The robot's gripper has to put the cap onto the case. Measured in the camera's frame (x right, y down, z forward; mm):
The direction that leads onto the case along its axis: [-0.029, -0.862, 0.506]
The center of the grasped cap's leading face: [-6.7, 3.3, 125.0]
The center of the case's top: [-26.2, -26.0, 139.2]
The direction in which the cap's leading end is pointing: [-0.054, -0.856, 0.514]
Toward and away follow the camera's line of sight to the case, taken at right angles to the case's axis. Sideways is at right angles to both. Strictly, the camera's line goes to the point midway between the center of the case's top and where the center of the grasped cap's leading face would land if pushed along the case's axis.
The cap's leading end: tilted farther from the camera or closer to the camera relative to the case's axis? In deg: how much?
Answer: Farther, 1°
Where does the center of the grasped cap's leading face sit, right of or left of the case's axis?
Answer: Right
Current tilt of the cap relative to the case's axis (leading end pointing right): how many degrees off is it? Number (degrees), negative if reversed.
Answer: -1
